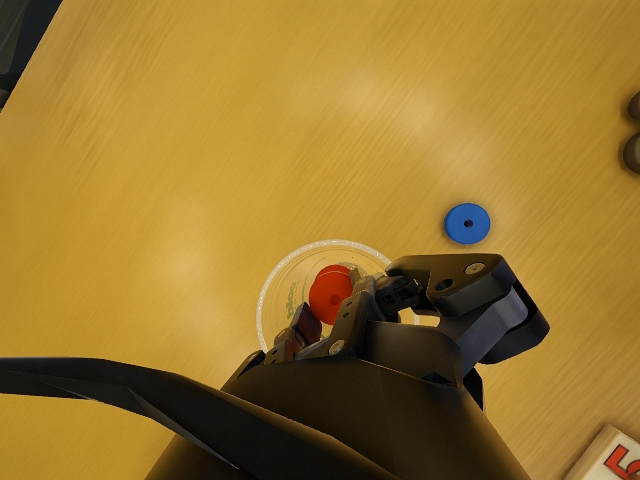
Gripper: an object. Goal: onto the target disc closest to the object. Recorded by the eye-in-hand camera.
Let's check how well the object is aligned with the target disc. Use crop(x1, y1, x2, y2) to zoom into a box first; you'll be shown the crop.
crop(280, 240, 380, 340)
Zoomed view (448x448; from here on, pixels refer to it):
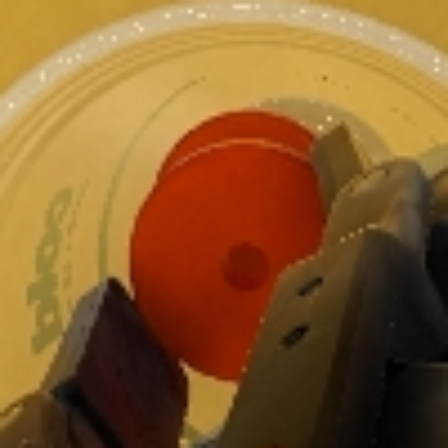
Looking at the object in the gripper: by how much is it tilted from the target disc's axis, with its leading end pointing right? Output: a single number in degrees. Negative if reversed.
0
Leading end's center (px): (250,253)
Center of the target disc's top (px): (248,211)
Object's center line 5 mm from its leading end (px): (247,260)
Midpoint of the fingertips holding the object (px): (248,257)
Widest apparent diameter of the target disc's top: 200 px
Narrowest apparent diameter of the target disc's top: 190 px
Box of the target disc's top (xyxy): [152, 113, 347, 310]
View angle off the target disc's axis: 12°
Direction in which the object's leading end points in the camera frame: [0.15, -0.01, 0.99]
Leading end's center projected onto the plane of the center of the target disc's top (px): (264,219)
